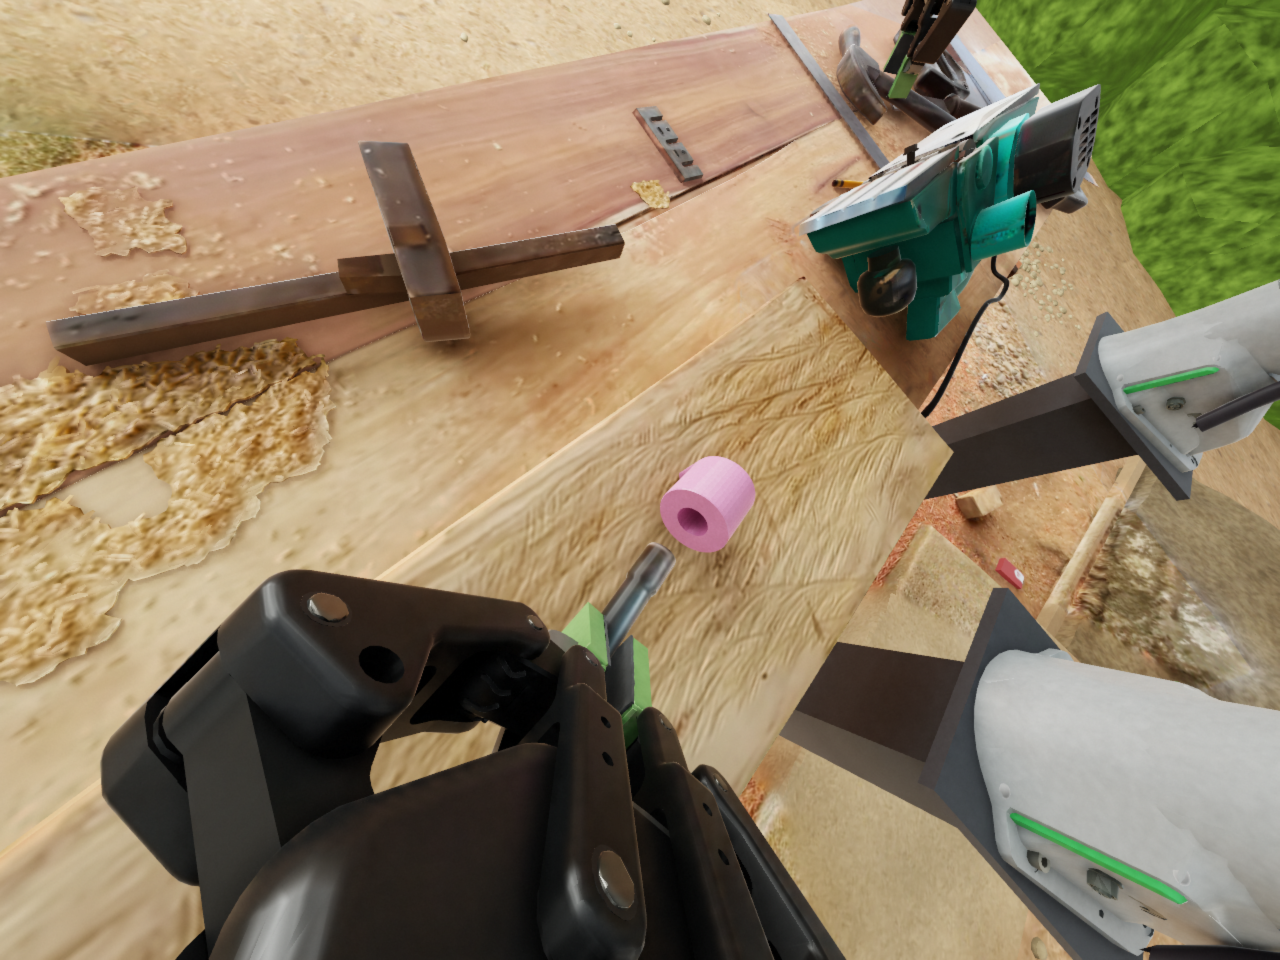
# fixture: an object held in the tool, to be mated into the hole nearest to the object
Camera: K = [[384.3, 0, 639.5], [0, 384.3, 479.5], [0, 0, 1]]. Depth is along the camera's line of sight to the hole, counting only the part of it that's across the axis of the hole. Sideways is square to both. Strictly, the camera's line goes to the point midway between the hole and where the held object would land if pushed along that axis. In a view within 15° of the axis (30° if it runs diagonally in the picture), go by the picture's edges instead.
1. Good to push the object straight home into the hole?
No. Tilt the object's tail end 5° to the left and 9° toward the viewer, pivoting on its leading end. Move the object 1.4 mm to the right and 8.5 mm toward the viewer. Then guide it straight in.
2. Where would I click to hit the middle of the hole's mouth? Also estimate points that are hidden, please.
[692, 522]
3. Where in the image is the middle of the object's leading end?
[662, 553]
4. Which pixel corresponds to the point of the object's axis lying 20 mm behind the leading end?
[637, 589]
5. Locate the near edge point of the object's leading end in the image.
[667, 547]
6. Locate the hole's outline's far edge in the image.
[685, 530]
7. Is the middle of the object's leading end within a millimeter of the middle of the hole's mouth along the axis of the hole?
no
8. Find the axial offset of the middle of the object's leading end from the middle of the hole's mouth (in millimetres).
17.7
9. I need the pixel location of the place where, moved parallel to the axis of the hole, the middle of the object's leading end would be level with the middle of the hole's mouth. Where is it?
[682, 529]
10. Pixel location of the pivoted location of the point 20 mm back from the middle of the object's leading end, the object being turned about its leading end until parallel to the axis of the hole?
[635, 584]
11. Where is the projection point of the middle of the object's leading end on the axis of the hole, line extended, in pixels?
[672, 546]
